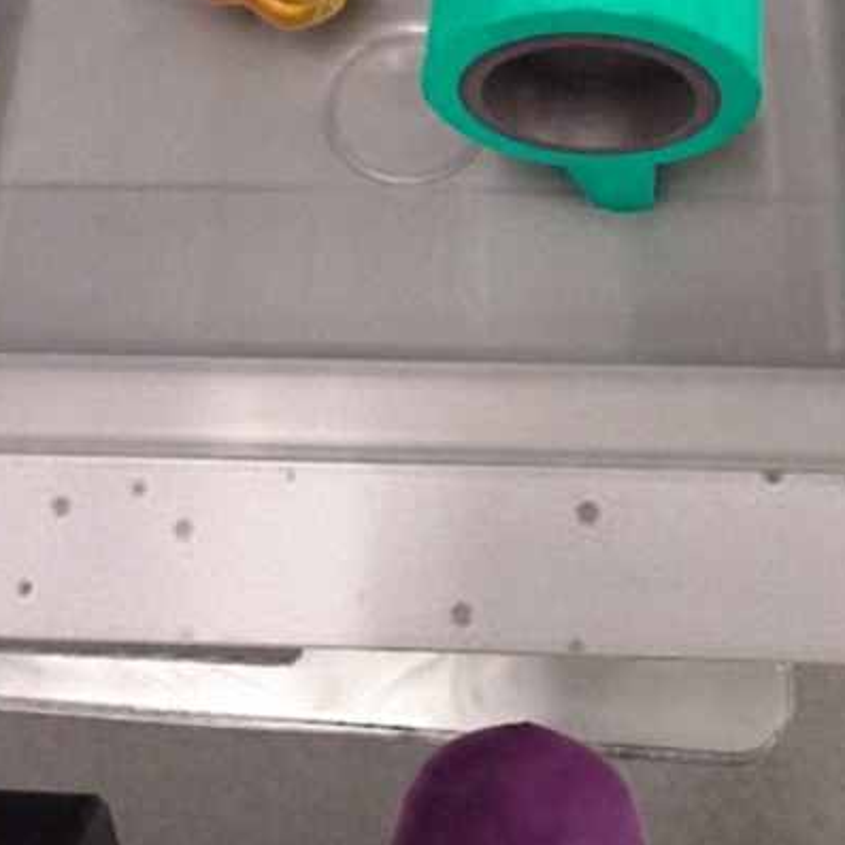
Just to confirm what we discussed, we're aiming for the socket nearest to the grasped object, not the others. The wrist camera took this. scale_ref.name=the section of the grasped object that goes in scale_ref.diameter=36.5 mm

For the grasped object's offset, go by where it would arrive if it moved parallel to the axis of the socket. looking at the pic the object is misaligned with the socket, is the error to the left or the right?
to the left
